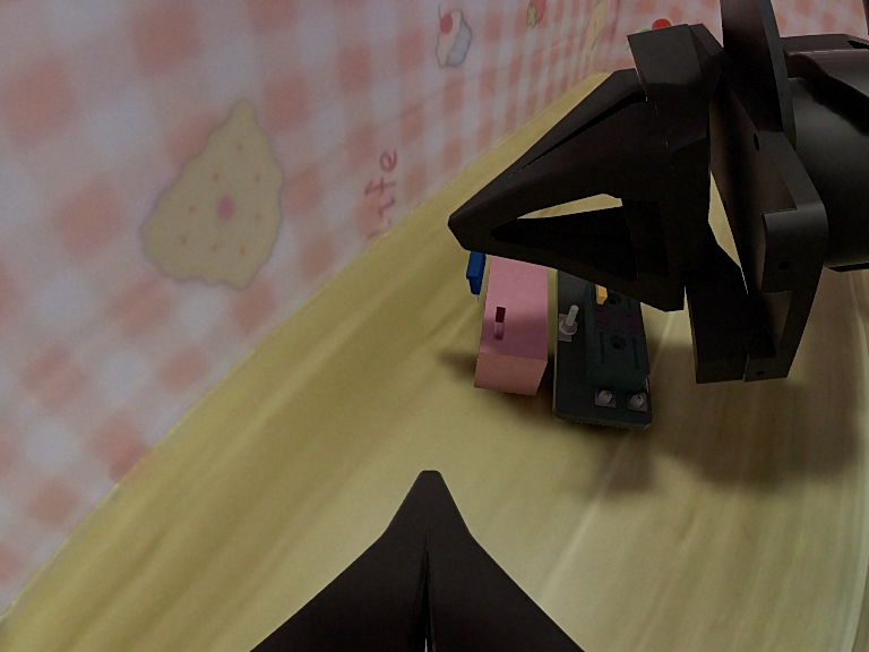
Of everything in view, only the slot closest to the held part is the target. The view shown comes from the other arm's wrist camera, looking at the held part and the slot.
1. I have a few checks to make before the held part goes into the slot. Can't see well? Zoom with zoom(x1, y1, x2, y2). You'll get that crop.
zoom(390, 200, 580, 390)
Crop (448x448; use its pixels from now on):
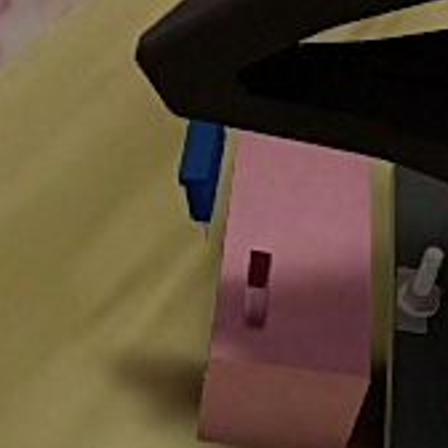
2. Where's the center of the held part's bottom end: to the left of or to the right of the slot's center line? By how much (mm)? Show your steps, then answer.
Leading end at (214, 206), slot at (257, 288)
Gap along the axis ≈ 27.3 mm
Pushed straight in, it lands at (200, 311)
Its miss has a component of 52.6 px to the left
Scale that way ≈ 5.42 px/mm
Offset = 52.6 / 5.42 = 9.7 mm
Answer: 9.7 mm left
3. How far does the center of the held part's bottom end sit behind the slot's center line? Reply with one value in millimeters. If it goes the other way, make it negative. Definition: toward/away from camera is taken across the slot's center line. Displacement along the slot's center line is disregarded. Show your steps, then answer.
Leading end at (214, 206), slot at (257, 288)
Gap along the axis ≈ 27.3 mm
Pushed straight in, it lands at (200, 311)
Its miss has a component of 32.4 px toward the viewer
Scale that way ≈ 4.16 px/mm
Offset = 32.4 / 4.16 = 7.8 mm
Answer: -7.8
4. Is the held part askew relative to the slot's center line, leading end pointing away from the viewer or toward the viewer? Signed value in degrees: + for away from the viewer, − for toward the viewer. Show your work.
Leading end at (214, 206)
10 mm back along its center line: (207, 166)
If it were straight, that would be at (219, 161)
The difference has a component of 5.7 px toward the viewer
At about 4.37 px/mm, that's 5.7 / 4.37 = 1.3 mm
Its rear end leans asin(1.3 / 10) = 7° that way, so its leading end points away from the viewer
Answer: 7
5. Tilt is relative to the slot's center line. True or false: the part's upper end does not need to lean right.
false
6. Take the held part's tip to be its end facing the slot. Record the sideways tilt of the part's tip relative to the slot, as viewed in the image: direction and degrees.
Right, 10°
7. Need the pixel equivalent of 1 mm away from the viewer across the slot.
4.1
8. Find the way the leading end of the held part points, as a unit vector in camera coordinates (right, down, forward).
[0.19, 0.55, 0.81]
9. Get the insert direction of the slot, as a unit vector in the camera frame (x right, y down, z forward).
[-0.01, 0.64, 0.77]
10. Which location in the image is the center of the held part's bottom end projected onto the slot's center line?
(277, 183)
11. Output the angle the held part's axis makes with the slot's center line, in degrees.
13
